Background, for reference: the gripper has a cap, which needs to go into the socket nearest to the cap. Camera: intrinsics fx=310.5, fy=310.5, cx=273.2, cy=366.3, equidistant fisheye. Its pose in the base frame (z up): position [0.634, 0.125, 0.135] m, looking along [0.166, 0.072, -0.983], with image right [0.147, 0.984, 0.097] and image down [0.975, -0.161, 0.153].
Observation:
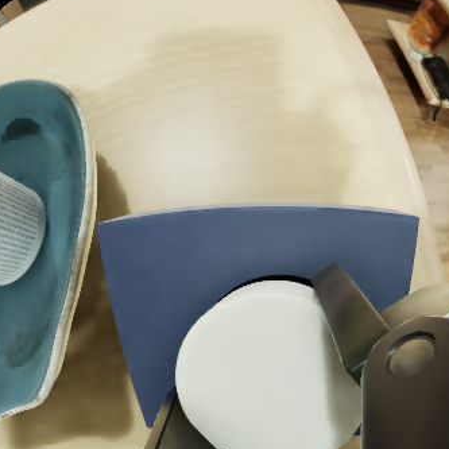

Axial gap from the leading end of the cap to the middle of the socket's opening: 6 mm
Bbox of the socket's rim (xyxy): [202, 274, 360, 413]
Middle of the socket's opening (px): (281, 353)
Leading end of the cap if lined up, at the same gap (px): (280, 364)
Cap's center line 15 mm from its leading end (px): (270, 390)

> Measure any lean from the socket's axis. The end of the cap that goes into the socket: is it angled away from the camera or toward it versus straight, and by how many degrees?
Away from the camera, 9°

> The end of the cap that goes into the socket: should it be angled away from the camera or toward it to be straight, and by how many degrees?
Toward the camera, 9°

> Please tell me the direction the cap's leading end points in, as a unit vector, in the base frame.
[-0.22, 0.24, -0.95]
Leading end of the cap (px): (277, 363)
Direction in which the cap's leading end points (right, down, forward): [0.11, -0.40, 0.91]
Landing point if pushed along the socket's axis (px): (277, 352)

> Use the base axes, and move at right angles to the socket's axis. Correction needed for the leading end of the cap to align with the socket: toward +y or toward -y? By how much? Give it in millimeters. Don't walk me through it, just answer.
+y, 1 mm

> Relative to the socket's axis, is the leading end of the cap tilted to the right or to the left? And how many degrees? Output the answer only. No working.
Right, 4 degrees

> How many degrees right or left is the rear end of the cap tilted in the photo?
4° left.

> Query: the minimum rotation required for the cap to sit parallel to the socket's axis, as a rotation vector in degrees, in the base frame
[-2, 9, 3]
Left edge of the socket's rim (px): (202, 348)
